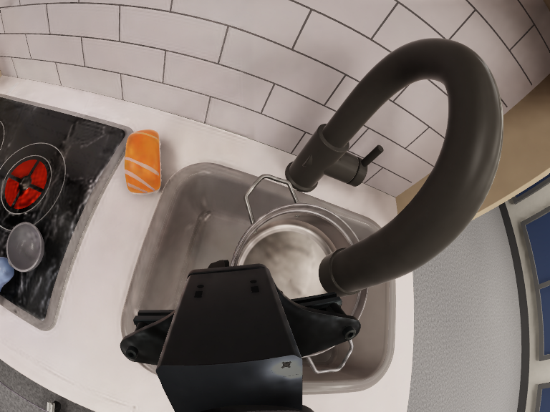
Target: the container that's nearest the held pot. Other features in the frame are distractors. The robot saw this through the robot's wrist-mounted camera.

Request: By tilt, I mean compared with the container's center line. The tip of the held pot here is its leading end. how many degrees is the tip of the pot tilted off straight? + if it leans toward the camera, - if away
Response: -4°

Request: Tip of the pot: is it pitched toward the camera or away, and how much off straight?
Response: Away, 4°

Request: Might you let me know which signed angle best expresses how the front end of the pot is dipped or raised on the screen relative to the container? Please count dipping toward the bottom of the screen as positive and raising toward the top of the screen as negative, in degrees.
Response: -11°

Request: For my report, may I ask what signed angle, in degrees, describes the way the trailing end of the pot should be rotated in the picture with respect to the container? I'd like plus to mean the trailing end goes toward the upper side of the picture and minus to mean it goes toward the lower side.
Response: +11°

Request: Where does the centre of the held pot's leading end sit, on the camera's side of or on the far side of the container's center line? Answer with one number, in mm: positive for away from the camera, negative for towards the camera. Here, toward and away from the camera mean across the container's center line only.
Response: -10.7
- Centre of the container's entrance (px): [292, 283]
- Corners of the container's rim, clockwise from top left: [187, 161], [388, 229], [386, 378], [125, 352]
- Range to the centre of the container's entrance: 20.5 cm
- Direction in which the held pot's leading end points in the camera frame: [-0.35, 0.25, 0.90]
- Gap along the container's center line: 18.5 mm
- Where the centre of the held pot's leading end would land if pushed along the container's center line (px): [279, 284]
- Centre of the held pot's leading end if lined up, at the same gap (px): [303, 279]
